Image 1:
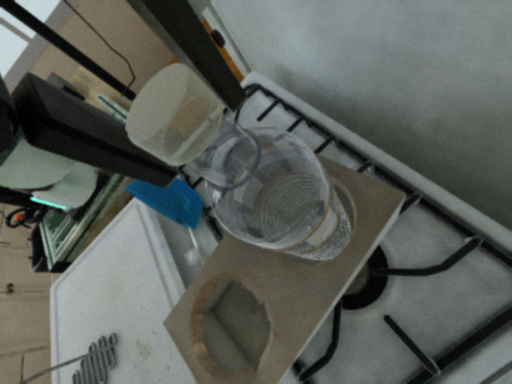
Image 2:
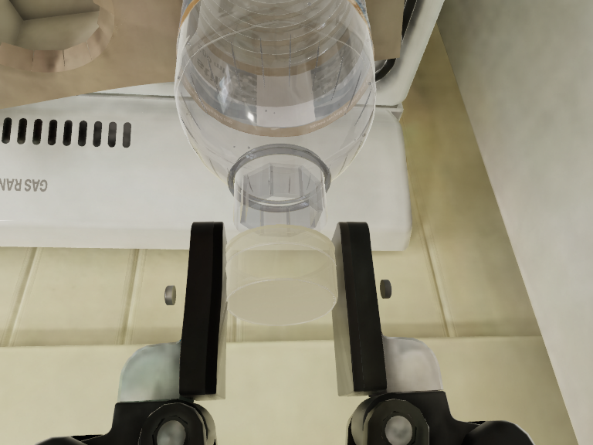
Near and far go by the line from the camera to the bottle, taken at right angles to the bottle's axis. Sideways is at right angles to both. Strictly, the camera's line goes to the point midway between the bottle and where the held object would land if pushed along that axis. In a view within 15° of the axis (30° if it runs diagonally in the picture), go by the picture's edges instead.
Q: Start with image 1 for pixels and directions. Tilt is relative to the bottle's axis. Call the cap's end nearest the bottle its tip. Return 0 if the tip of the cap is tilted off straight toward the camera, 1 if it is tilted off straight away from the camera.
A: 0
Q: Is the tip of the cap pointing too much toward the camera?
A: Yes
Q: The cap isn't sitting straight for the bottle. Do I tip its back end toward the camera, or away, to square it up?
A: Toward
